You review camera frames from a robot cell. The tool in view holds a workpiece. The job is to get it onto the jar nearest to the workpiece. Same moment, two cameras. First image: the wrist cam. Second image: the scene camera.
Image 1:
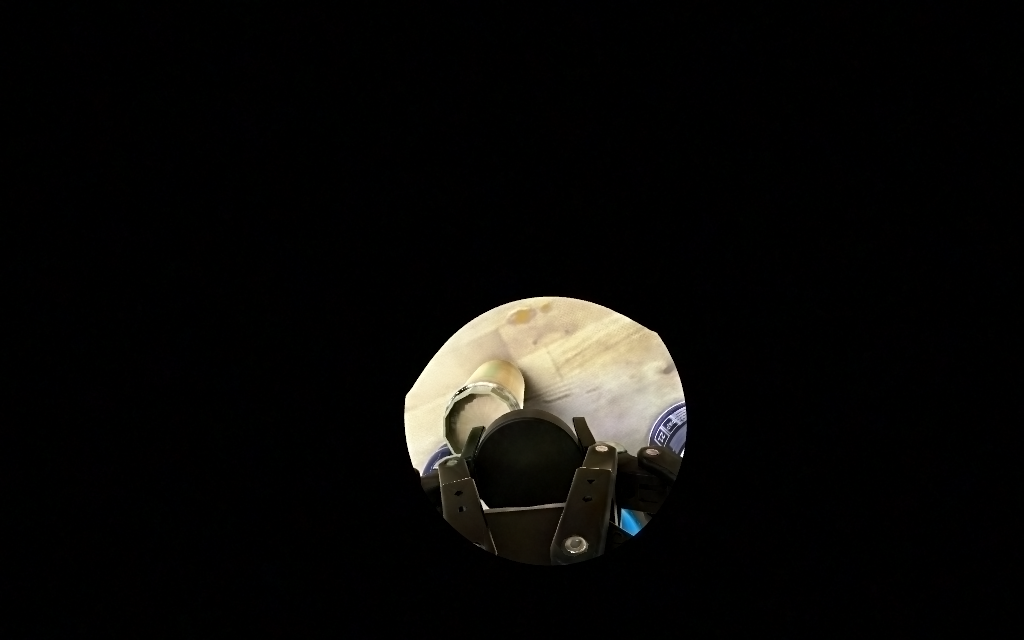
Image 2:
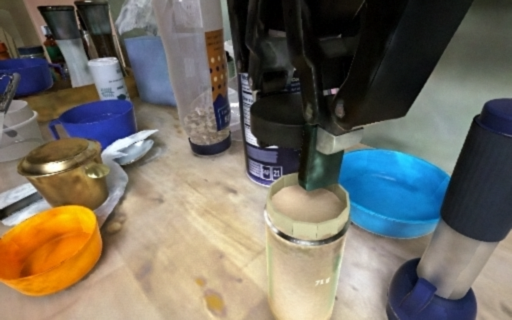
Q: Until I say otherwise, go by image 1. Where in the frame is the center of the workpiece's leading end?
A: (529, 458)
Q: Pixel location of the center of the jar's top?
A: (480, 428)
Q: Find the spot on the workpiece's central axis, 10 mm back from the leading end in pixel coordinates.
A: (528, 469)
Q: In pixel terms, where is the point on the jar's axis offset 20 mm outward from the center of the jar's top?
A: (473, 443)
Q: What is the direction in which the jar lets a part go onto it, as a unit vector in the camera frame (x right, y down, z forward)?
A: [0.07, -0.05, 1.00]
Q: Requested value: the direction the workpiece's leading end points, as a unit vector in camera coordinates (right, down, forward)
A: [0.07, -0.06, 1.00]
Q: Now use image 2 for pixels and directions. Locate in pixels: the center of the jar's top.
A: (307, 195)
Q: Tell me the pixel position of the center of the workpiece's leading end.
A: (293, 128)
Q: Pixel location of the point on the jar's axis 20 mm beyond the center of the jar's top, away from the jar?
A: (310, 164)
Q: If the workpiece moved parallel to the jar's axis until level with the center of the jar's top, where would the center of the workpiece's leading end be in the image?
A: (291, 166)
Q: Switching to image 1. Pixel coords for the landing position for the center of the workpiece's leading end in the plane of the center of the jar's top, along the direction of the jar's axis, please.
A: (529, 436)
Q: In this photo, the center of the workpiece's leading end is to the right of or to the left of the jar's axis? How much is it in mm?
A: 28.5 mm right
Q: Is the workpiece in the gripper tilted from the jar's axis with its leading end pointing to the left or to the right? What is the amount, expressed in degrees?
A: 0°
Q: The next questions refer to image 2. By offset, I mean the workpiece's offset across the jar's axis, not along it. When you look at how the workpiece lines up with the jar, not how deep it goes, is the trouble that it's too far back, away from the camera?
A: Yes
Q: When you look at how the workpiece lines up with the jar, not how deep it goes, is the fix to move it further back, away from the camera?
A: No
